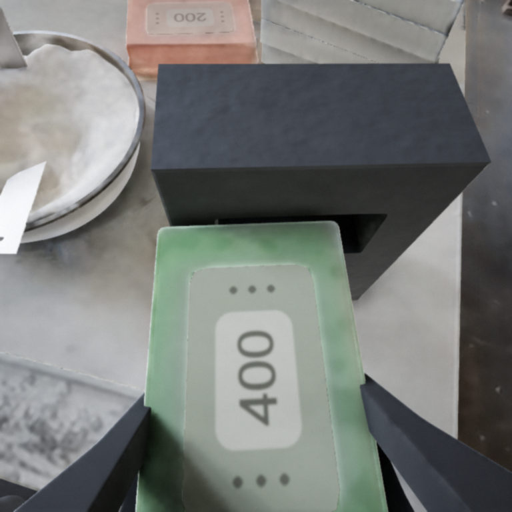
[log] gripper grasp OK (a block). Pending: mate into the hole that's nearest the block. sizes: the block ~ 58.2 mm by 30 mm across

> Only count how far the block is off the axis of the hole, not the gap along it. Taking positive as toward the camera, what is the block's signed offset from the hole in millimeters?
+8 mm

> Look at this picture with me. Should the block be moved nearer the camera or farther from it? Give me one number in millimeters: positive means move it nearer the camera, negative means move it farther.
-8 mm

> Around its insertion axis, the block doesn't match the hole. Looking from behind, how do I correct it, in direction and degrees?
Clockwise by 2.0°

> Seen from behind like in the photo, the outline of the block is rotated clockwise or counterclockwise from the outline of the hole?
counterclockwise

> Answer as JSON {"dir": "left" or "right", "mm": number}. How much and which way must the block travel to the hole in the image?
{"dir": "right", "mm": 18}

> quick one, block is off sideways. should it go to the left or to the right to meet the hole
to the right
